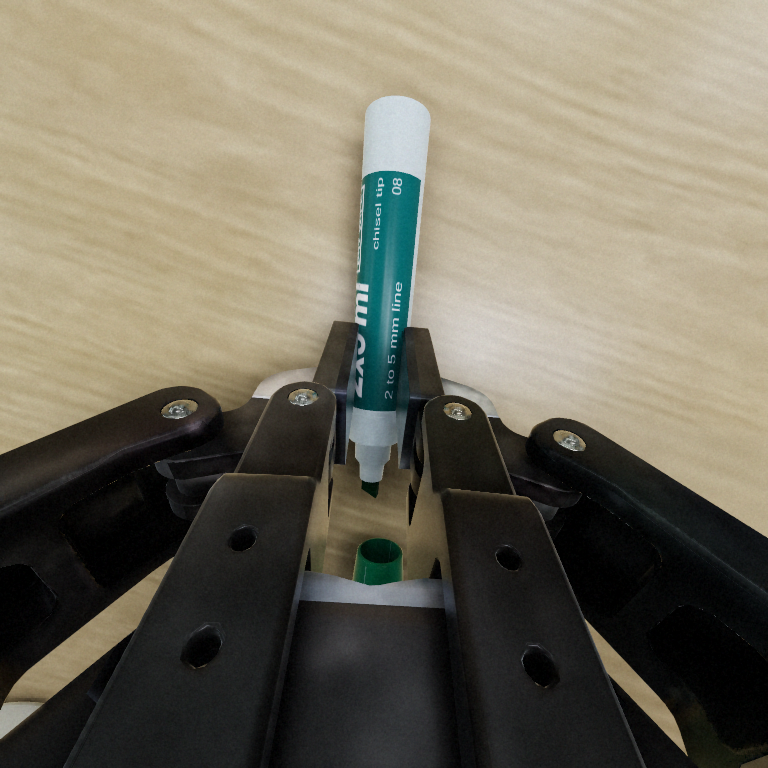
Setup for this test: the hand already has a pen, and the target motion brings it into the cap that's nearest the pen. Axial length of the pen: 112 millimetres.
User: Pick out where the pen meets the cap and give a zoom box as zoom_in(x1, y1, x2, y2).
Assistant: zoom_in(200, 360, 450, 610)
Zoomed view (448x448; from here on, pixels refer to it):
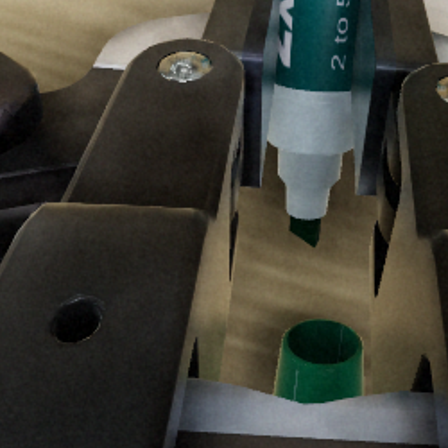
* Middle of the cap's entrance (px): (322, 341)
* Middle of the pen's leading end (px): (309, 242)
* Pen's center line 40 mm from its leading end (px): (325, 25)
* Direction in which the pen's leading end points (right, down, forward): [-0.08, 0.99, 0.15]
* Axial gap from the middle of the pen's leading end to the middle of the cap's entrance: 20.7 mm
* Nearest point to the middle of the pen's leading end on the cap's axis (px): (330, 238)
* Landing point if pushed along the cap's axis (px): (301, 347)
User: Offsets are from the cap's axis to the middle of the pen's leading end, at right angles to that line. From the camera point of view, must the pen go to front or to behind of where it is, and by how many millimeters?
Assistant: To behind, 2.4 mm
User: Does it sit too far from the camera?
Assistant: No.
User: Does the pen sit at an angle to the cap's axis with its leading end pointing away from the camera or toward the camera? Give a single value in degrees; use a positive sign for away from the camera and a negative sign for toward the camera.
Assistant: +1
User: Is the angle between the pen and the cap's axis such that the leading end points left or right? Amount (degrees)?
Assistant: 0 degrees
